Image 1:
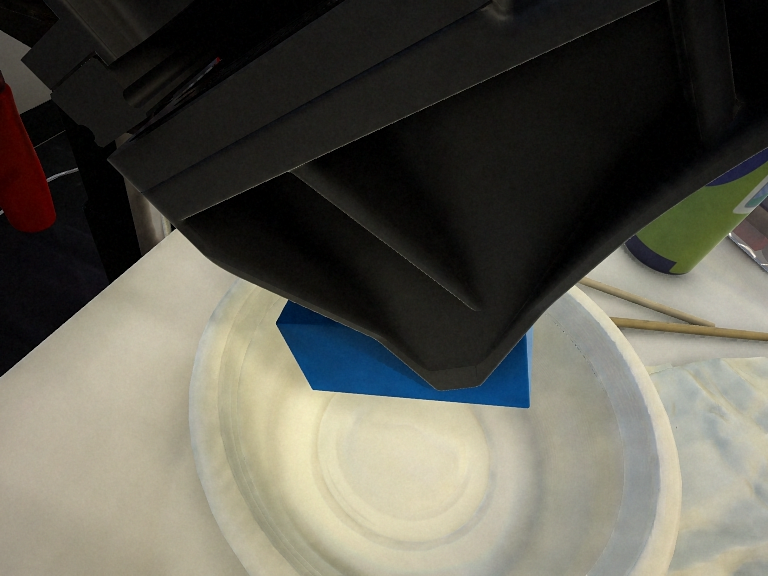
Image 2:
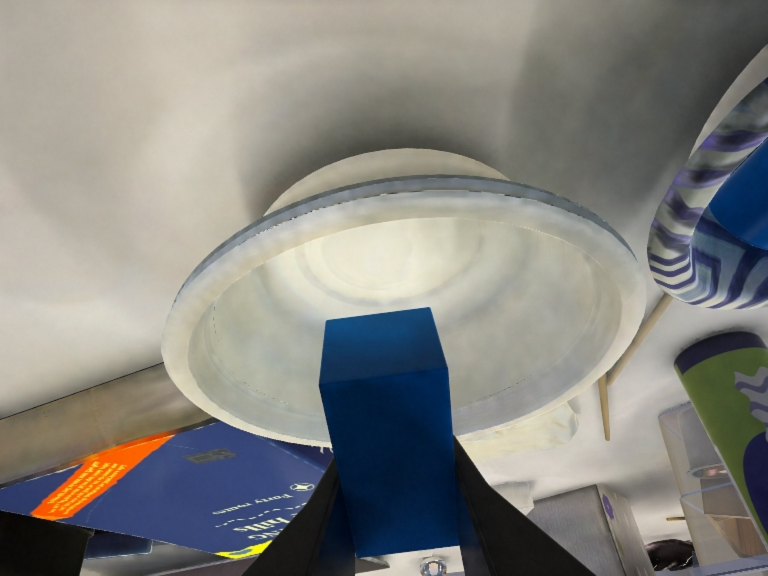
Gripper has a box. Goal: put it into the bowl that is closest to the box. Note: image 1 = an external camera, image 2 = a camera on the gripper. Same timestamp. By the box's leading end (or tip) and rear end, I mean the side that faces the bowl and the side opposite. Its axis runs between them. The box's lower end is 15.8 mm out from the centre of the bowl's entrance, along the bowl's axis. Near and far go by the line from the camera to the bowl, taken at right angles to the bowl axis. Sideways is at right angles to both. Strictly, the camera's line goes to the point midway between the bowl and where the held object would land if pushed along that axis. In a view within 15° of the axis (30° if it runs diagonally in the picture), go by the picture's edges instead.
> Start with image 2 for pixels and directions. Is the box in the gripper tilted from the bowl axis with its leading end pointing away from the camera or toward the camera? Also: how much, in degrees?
Away, 26 degrees
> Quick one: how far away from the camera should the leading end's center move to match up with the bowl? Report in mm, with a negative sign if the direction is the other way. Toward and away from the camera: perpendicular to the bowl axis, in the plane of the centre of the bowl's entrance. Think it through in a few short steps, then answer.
Image 2: leading end at (389,399), bowl at (406,368)
Image 1: leading end at (422,356), bowl at (447,378)
Let g be the gap along the axis, d the offset away from image 2's camera, and s the offset to the right in image 2
s ≈ -6.5 mm
In image 2 it looks 8.4 mm out along the axis: 0.88 g + 0.47 d + 0.01 s = 8.4
In image 1 it looks -9.3 mm across the axis (right is positive): 0.96 d - 0.29 s = -9.3
Solving: g = 15.8 mm, d = -11.7 mm
Answer: 11.7
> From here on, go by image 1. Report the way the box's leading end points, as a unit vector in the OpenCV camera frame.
[0.23, 0.72, 0.65]
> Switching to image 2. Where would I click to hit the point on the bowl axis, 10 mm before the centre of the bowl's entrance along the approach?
(410,395)
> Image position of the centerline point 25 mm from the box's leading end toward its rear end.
(396,462)
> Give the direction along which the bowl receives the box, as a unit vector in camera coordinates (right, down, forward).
[-0.09, -0.79, 0.61]
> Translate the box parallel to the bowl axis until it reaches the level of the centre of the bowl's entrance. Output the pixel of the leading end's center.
(385,353)
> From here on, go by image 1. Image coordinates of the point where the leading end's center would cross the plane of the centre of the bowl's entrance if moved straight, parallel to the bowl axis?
(409,383)
